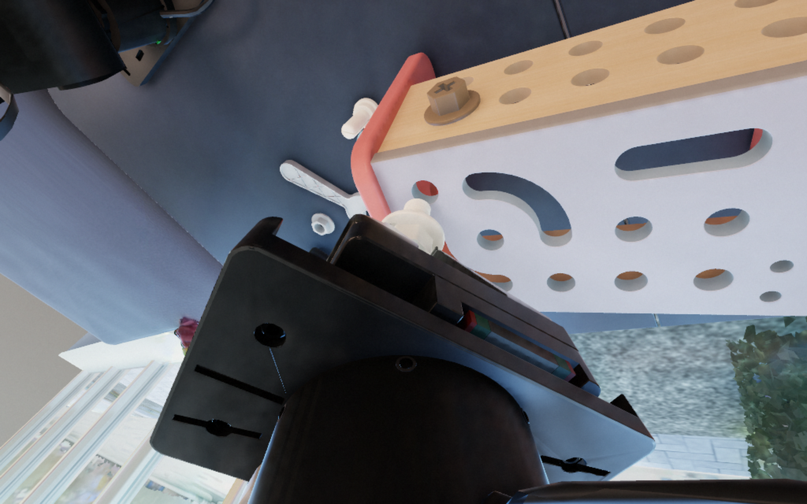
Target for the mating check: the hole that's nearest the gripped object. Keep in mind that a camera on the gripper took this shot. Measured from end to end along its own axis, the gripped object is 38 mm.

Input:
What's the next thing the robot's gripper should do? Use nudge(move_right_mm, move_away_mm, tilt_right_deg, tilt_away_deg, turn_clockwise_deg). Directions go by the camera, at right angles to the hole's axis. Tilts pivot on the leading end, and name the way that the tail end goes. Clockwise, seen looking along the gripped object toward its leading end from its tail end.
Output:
nudge(-0.4, -2.8, -8, 3, 0)
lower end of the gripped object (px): [418, 207]
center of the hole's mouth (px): [424, 192]
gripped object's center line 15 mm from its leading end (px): [414, 224]
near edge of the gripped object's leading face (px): [423, 198]
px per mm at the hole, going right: 1.8
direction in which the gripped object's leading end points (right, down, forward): [0.16, -0.67, 0.72]
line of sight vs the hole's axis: 36°
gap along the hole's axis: 10.3 mm
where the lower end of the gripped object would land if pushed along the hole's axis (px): [423, 196]
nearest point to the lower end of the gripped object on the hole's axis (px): [419, 202]
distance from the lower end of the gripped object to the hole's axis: 2.9 mm
